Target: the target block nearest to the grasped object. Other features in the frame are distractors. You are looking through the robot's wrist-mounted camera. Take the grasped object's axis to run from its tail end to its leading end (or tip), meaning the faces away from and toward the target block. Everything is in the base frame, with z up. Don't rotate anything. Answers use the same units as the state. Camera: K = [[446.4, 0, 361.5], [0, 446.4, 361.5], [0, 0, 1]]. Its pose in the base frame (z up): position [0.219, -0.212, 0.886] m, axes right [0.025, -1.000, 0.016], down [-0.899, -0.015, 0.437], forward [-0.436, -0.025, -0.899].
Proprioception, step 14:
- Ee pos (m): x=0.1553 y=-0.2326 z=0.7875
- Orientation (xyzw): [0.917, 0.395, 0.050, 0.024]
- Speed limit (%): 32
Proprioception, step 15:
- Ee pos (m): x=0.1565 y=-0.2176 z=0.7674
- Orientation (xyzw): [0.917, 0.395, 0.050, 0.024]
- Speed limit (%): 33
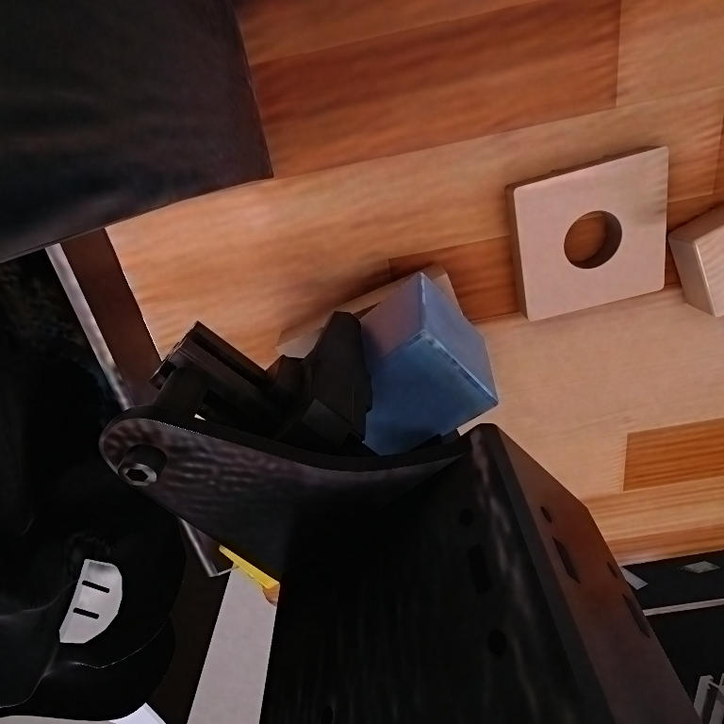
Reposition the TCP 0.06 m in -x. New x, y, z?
x=0.0965 y=-0.2176 z=0.7674

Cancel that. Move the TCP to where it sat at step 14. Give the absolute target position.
x=0.1553 y=-0.2326 z=0.7875
